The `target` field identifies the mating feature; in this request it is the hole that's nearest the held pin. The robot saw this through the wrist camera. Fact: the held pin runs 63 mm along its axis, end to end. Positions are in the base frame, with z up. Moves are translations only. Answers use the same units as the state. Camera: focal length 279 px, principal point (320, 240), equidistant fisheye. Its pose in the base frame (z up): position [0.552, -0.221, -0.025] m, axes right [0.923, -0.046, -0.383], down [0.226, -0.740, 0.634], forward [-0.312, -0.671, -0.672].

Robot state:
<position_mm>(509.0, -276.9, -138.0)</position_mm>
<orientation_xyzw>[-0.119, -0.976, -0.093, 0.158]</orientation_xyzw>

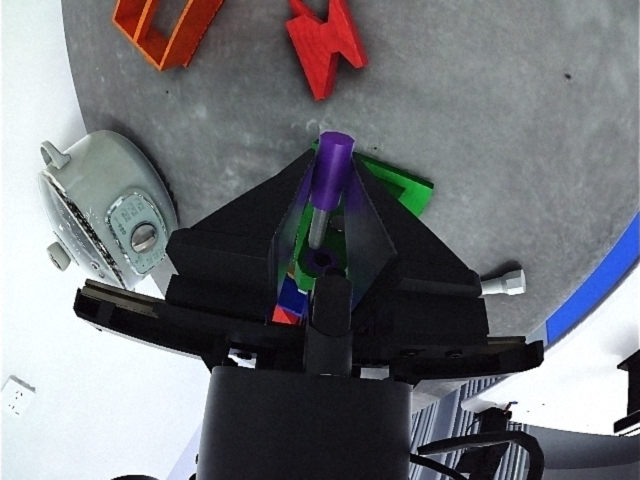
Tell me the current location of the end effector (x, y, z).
(509.0, -276.9, -138.0)
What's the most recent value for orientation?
[-0.119, -0.976, -0.093, 0.158]
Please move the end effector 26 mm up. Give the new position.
(509.0, -276.9, -112.0)
